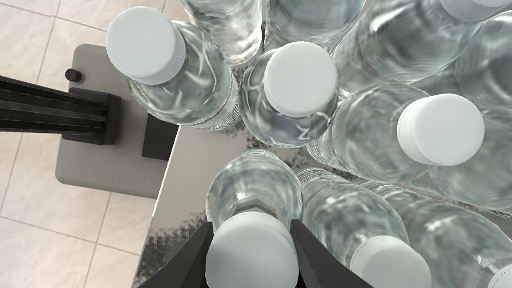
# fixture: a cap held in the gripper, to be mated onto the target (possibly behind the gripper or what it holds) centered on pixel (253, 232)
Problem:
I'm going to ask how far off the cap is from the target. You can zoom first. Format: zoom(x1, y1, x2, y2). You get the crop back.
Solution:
zoom(210, 148, 350, 288)
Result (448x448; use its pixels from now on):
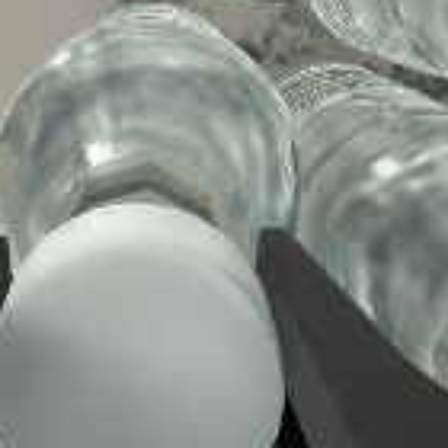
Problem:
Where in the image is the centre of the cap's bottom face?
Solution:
[136, 335]
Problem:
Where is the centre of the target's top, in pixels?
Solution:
[139, 269]
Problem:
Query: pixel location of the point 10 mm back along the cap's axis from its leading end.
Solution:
[134, 374]
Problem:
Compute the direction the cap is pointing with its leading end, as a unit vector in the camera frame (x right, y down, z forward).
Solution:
[0.01, -0.04, 1.00]
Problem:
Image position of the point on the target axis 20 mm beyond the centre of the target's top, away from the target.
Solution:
[135, 323]
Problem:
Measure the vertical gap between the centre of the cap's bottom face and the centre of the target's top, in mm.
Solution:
19.3
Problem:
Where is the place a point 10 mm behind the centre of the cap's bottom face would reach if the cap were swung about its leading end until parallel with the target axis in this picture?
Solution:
[134, 371]
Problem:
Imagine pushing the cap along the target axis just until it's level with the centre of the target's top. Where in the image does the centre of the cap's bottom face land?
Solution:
[140, 282]
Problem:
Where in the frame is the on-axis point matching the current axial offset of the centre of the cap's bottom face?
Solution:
[135, 321]
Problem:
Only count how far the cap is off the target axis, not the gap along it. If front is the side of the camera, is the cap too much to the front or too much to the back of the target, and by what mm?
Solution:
Too much to the back, 1.5 mm.
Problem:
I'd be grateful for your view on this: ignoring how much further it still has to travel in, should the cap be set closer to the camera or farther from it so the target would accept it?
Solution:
closer
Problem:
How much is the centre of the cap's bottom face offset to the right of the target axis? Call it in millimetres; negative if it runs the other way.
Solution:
0.3
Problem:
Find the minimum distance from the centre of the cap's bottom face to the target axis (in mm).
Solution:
1.5
